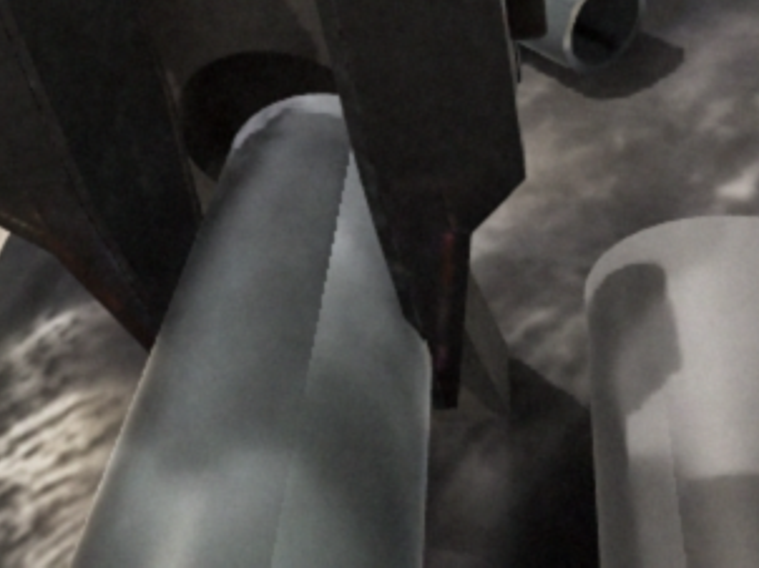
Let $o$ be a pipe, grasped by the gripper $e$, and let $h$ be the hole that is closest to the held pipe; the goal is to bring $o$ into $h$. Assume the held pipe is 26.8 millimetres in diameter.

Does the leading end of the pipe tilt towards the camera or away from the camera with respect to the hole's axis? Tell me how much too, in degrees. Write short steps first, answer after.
If it were straight, the pipe would be seen about 46° from end-on
It's seen about 42° from end-on
Its rear end leans 46 - 42 = 4° towards the camera, so its leading end points away from the camera
Answer: Away, 4°
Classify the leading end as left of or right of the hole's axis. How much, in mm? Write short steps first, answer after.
Leading end at (332, 179), hole at (276, 134)
Gap along the axis ≈ 6.5 mm
Pushed straight in, it lands at (338, 144)
Its miss has a component of 62.8 px right
Scale that way ≈ 7.51 px/mm
Offset = 62.8 / 7.51 = 8.4 mm
Answer: Right, 8.4 mm
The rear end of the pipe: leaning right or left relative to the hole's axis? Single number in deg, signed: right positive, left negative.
-2
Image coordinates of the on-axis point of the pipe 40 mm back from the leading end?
(267, 482)
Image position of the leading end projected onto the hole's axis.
(267, 169)
